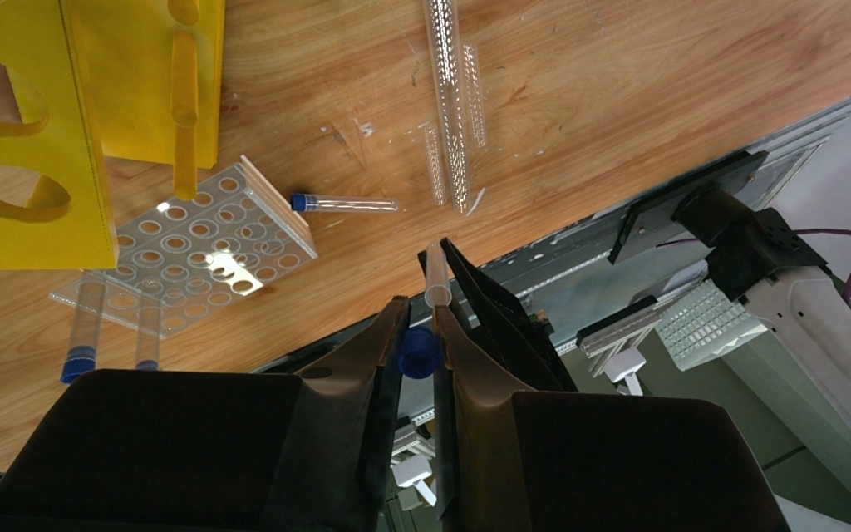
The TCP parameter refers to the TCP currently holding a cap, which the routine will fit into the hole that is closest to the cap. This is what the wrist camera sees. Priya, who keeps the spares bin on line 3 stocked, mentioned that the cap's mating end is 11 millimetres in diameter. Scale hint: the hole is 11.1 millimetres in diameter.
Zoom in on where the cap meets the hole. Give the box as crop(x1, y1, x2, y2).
crop(360, 260, 480, 380)
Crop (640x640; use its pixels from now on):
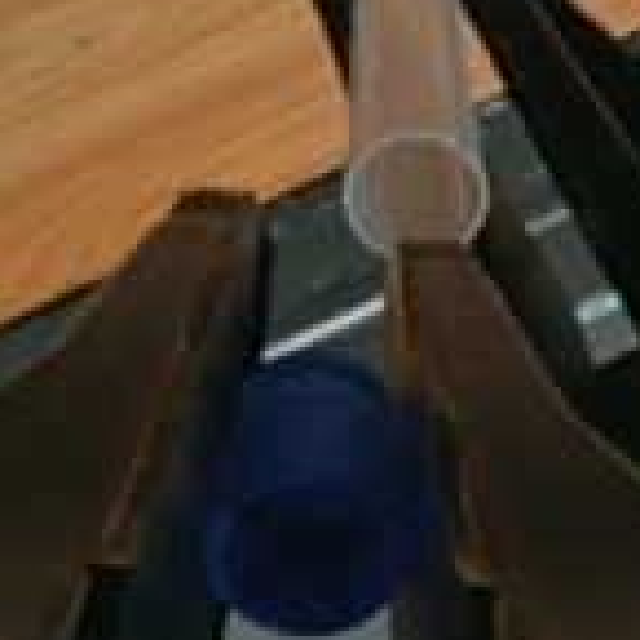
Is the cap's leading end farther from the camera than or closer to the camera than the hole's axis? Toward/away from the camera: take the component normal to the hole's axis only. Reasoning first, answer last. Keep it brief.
Leading end at x=315, y=403, hole at x=415, y=197
Gap along the axis ≈ 30.3 mm
Pushed straight in, it lands at x=325, y=212
Its miss has a component of 15.3 px farther from the camera
Scale that way ≈ 10.65 px/mm
Offset = 15.3 / 10.65 = 1.4 mm
So: Farther
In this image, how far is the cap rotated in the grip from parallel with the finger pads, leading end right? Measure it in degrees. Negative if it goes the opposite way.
0
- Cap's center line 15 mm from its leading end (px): x=306, y=539
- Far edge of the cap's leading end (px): x=316, y=468
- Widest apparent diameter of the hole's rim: 134 px
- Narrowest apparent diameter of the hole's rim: 121 px
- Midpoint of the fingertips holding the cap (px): x=324, y=202
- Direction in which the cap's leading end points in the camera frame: [0.02, -0.39, 0.92]
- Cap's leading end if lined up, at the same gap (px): x=424, y=385
